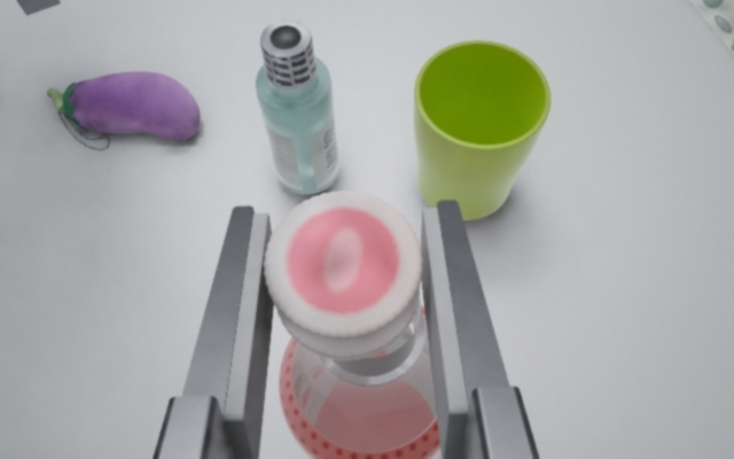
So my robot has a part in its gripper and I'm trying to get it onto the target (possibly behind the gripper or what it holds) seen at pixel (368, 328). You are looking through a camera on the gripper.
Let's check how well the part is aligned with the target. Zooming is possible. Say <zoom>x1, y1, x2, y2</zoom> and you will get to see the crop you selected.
<zoom>180, 149, 490, 459</zoom>
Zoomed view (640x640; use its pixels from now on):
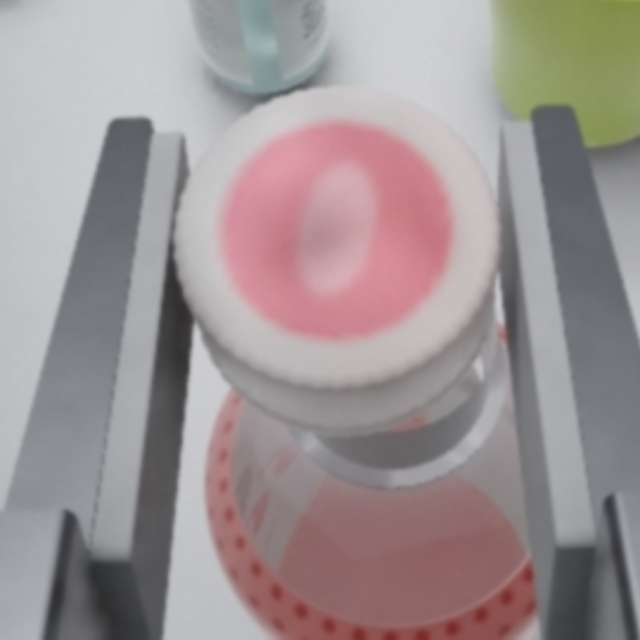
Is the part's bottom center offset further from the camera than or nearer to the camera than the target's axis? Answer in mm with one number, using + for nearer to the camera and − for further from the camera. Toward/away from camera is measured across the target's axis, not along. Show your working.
Bottom at (345, 289), target at (390, 370)
Gap along the axis ≈ 42.2 mm
Pushed straight on, it lands at (358, 410)
Its miss has a component of 38.4 px nearer to the camera
Scale that way ≈ 7.45 px/mm
Offset = 38.4 / 7.45 = 5.2 mm
Answer: 5.2
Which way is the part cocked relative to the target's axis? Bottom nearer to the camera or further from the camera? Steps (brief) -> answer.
Bottom at (345, 289)
10 mm back along its center line: (340, 256)
If it were straight, that would be at (340, 250)
The difference has a component of 6.8 px nearer to the camera
At about 9.69 px/mm, that's 6.8 / 9.69 = 0.7 mm
Its top leans asin(0.7 / 10) = 4° that way, so its bottom points further from the camera
Answer: further
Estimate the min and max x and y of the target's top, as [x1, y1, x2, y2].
[273, 262, 506, 486]
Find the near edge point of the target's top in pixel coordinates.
(398, 486)
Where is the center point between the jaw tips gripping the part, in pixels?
(345, 185)
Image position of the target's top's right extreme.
(507, 361)
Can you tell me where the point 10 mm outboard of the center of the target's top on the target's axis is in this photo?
(389, 344)
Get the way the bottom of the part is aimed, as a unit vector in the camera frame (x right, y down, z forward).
[0.01, 0.39, 0.92]
